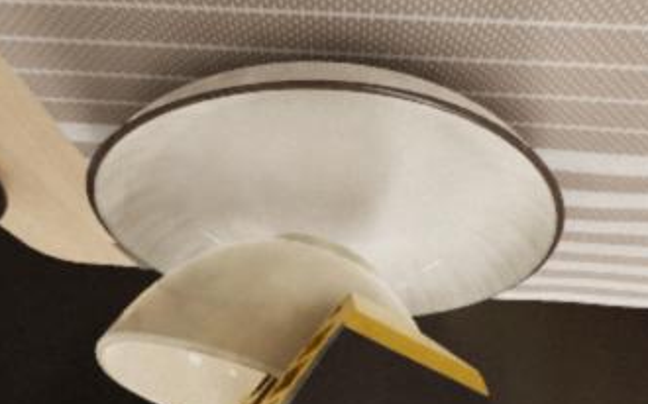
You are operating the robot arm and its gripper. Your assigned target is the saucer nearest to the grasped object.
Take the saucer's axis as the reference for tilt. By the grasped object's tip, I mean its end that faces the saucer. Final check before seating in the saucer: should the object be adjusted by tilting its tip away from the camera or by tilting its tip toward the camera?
It should be adjusted by tilting its tip 7° toward the camera.
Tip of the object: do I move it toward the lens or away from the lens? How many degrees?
Toward the lens, 7°
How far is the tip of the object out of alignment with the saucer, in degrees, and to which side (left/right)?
13 degrees, right
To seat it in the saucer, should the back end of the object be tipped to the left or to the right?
right
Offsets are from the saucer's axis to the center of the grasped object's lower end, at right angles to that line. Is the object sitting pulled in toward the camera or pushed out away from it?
Pushed out away from the camera, 8.7 mm.
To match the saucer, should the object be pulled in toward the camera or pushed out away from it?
Pulled in
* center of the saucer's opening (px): (321, 249)
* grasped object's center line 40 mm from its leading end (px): (289, 357)
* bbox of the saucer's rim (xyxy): [102, 90, 550, 316]
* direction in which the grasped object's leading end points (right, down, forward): [0.30, -0.79, 0.53]
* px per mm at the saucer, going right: 2.4
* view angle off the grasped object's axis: 60°
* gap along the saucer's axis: 7.0 mm
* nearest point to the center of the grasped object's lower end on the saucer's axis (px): (320, 264)
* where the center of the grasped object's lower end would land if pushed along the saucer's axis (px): (322, 258)
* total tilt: 15°
